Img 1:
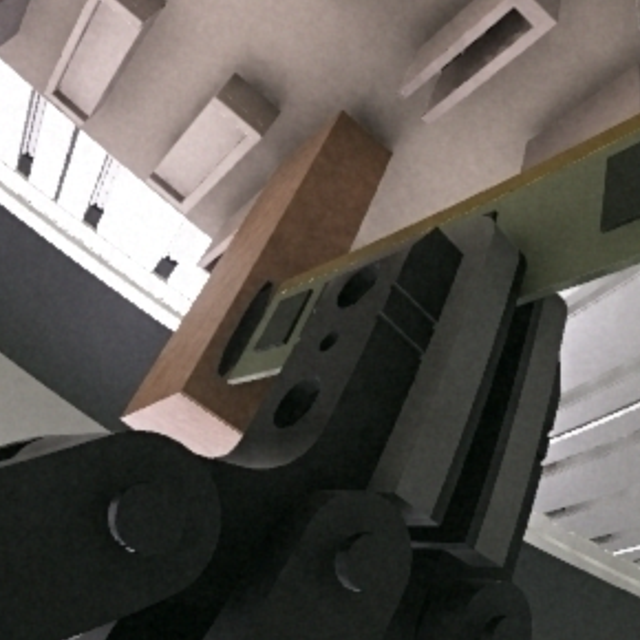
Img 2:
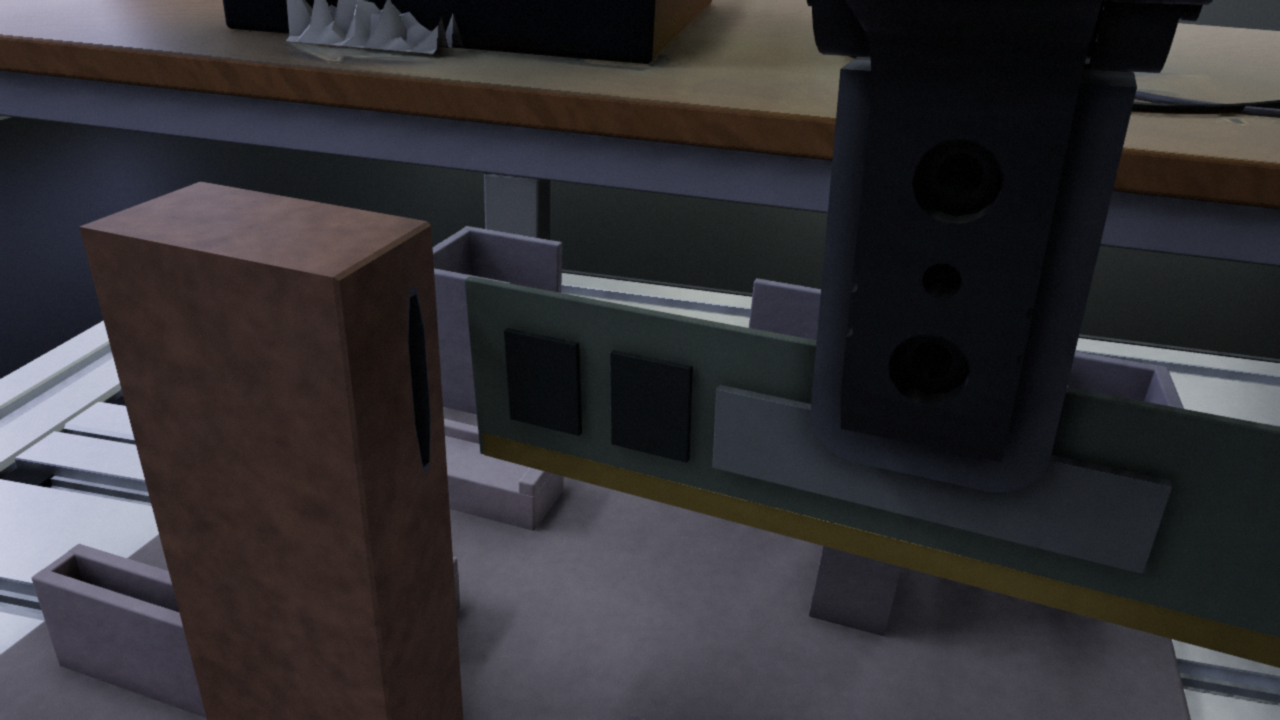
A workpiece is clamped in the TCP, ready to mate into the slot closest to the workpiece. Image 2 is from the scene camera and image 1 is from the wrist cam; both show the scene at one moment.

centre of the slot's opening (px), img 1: [246, 326]
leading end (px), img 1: [258, 331]
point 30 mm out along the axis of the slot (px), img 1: [328, 279]
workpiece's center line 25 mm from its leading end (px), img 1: [338, 303]
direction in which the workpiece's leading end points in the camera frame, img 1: [-0.57, 0.39, 0.72]
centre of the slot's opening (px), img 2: [420, 384]
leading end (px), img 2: [474, 368]
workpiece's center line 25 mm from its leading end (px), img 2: [654, 409]
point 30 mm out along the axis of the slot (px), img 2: [632, 433]
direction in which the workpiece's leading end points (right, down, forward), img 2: [-0.91, -0.19, 0.36]
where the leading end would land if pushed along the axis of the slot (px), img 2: [417, 356]
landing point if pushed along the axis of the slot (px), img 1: [238, 342]

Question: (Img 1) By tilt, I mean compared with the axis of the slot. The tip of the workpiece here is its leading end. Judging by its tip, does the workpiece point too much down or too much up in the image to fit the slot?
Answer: up

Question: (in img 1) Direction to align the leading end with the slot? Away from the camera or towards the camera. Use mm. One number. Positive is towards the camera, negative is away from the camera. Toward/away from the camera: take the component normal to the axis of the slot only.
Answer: -3.8

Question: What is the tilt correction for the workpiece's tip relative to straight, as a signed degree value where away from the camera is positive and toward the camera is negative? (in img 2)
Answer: -6°

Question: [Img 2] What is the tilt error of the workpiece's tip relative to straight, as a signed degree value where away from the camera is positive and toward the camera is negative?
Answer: +6°
